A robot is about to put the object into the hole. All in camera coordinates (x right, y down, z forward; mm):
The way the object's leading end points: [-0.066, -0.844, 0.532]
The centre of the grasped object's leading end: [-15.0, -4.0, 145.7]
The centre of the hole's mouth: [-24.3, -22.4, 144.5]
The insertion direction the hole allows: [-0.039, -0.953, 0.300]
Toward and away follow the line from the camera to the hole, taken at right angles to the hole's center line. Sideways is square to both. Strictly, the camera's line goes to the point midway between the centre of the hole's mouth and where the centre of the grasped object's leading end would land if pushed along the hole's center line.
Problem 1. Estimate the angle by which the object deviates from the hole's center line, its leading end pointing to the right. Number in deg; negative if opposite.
0
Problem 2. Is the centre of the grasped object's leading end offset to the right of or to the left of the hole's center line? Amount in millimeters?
9.4 mm right
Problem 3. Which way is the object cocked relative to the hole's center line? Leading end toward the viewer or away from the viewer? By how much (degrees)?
15° away
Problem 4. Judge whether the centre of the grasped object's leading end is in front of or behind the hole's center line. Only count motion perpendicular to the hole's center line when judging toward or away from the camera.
behind
